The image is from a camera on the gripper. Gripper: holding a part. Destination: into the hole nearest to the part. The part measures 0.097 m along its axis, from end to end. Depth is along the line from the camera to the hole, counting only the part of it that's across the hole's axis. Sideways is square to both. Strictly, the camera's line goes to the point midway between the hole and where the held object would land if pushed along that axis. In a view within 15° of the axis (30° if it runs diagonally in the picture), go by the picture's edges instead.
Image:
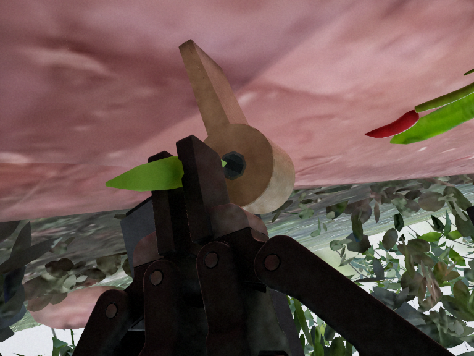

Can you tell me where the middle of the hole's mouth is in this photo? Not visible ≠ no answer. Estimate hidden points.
[232, 165]
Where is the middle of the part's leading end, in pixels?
[225, 163]
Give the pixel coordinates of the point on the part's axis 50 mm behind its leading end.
[182, 171]
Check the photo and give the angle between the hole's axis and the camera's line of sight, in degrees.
25°
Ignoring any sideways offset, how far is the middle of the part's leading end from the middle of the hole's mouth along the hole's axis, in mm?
4.3 mm
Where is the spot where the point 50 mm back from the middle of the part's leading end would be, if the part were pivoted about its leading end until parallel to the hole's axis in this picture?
[171, 139]
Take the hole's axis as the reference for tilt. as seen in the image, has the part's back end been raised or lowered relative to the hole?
it's been lowered.
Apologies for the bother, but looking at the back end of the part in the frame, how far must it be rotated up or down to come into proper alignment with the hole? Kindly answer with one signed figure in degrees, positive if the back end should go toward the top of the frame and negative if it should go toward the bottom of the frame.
+10°
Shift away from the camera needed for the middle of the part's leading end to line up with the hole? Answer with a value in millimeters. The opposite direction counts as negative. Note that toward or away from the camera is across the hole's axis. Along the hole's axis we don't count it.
-1.8
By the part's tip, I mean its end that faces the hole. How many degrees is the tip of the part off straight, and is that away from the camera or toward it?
10°, away from the camera
